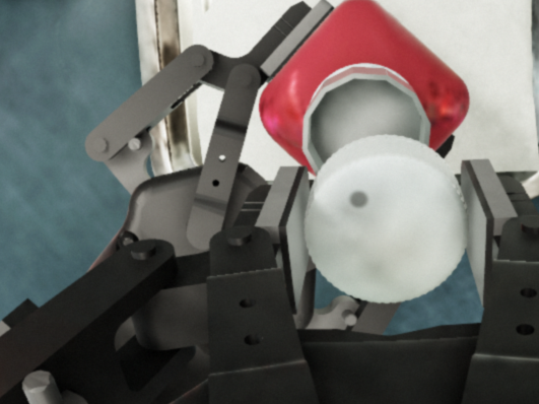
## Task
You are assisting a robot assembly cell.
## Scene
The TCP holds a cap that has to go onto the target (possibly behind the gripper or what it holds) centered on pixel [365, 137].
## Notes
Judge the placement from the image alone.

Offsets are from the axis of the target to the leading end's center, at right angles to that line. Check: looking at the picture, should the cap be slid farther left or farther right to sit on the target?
Farther left
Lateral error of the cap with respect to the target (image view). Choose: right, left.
Right
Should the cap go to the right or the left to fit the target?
It should go to the left.
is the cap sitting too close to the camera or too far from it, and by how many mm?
too far from the camera, 18 mm
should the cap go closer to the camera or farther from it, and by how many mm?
closer to the camera, 18 mm
